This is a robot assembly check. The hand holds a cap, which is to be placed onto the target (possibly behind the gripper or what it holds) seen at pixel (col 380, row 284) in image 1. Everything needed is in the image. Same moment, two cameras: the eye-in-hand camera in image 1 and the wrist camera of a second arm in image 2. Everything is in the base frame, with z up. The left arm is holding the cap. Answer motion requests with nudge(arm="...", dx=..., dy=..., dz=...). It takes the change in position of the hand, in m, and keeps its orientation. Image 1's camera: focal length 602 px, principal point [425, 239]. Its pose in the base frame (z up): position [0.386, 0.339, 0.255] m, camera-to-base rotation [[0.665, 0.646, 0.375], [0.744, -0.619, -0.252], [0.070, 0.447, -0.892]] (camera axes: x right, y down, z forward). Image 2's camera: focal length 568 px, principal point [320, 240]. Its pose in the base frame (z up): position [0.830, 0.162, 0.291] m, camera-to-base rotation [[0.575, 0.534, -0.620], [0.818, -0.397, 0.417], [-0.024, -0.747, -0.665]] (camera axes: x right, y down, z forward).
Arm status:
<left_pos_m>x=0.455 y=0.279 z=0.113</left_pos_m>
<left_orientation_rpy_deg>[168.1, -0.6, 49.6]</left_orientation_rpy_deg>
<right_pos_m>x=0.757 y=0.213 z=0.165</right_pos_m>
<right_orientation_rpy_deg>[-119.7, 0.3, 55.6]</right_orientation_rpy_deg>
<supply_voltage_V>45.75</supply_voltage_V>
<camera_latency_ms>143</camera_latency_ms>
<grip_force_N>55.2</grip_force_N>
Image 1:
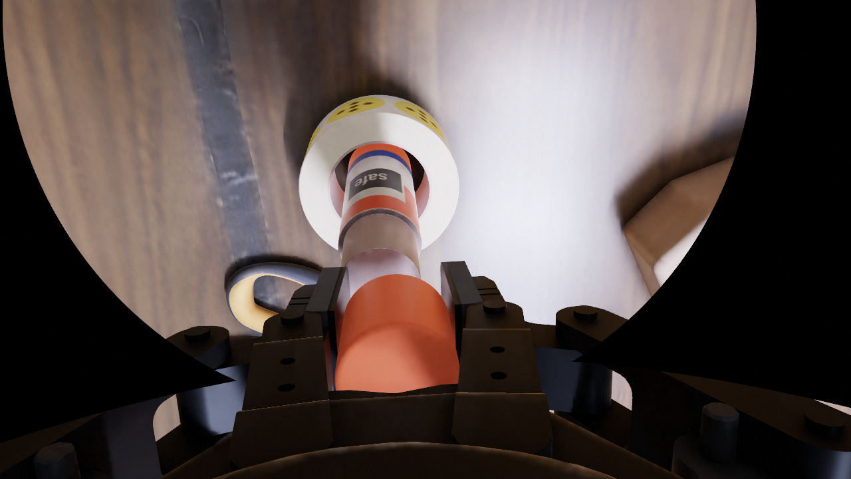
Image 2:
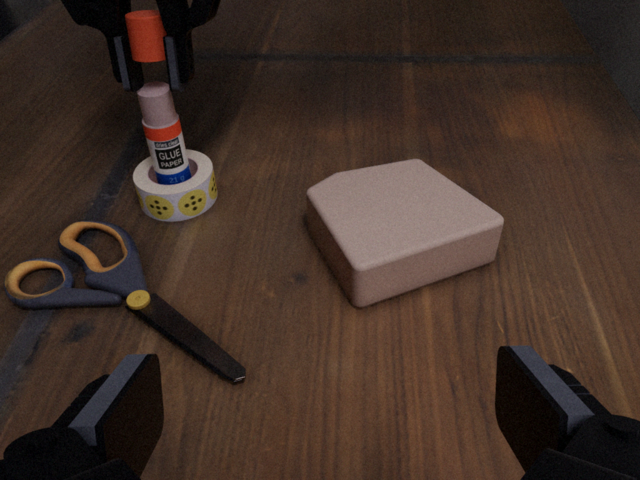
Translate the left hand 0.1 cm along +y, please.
nudge(arm="left", dx=0.000, dy=0.001, dz=0.000)
